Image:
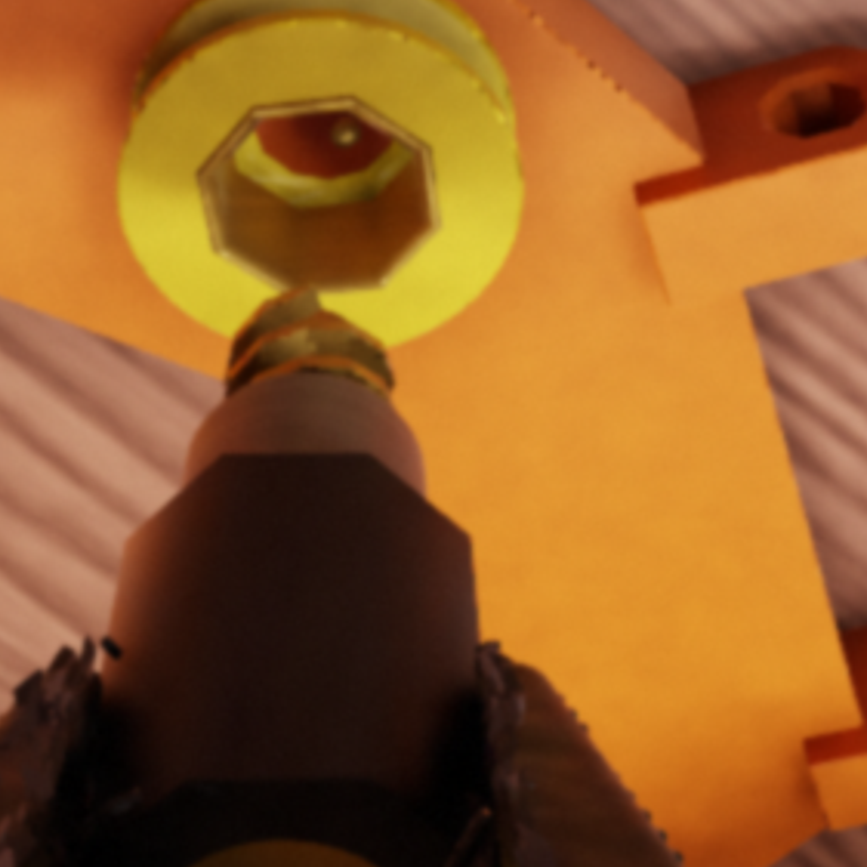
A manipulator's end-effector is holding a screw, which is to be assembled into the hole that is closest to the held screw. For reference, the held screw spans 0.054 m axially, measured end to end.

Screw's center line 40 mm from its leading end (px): (293, 738)
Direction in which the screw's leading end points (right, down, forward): [0.00, -0.41, 0.91]
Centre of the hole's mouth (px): (319, 202)
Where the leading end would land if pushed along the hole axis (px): (316, 205)
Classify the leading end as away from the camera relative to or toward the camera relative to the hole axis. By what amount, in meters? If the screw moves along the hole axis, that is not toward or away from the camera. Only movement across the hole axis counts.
0.000 m
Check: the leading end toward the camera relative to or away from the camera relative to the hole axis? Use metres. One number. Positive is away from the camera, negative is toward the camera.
0.000
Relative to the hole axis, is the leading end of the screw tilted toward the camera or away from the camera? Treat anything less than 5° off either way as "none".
Away
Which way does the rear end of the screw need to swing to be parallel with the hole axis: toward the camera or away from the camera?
Away
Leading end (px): (310, 352)
